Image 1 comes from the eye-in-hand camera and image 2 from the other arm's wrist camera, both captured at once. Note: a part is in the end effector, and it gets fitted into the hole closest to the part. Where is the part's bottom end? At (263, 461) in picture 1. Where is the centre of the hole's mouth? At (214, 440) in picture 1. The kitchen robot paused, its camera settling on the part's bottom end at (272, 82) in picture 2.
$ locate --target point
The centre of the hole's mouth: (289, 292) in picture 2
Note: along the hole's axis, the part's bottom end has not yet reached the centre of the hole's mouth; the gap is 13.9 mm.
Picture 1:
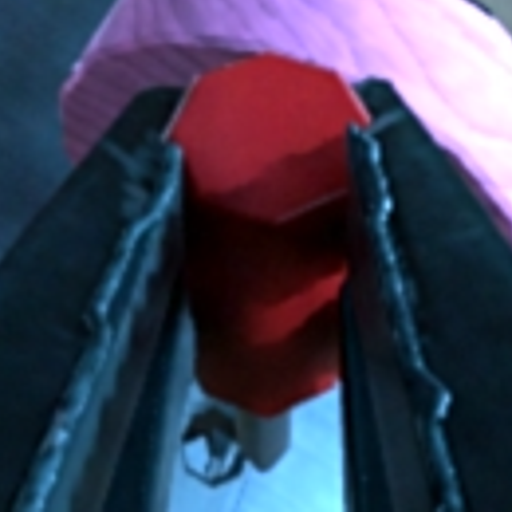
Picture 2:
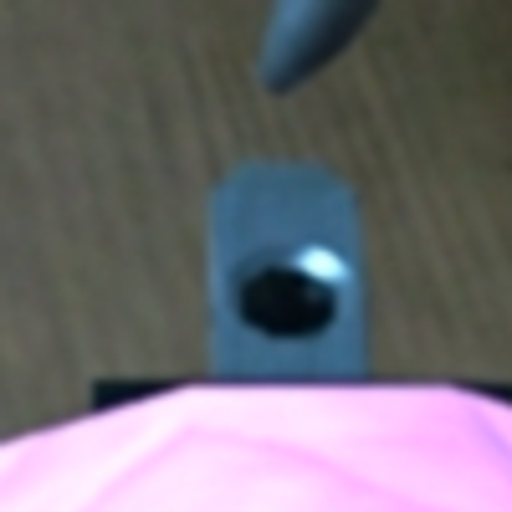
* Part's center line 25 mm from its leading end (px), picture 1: (266, 342)
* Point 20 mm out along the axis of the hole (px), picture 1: (293, 405)
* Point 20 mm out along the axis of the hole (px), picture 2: (296, 44)
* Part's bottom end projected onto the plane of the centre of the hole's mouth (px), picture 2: (269, 250)
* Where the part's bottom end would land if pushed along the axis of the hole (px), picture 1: (210, 482)
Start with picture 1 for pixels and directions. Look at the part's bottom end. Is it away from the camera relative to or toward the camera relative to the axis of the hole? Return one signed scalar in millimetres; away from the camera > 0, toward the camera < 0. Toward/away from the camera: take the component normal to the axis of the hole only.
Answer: -1.9
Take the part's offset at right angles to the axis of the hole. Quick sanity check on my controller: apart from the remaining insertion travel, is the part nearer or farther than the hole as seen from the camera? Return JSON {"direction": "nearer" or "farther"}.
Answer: {"direction": "nearer"}
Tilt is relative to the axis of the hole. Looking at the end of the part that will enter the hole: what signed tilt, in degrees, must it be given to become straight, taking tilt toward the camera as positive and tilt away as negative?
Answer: 19°
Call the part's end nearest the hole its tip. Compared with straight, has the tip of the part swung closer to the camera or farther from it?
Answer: farther
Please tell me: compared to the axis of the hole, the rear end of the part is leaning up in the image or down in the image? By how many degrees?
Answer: Up, 21 degrees
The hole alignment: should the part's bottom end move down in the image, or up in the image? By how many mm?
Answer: Up, 3.8 mm
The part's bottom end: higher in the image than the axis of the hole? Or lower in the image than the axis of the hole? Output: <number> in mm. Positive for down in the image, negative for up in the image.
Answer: 3.8
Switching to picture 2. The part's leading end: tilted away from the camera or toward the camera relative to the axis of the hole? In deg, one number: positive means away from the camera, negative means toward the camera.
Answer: 1
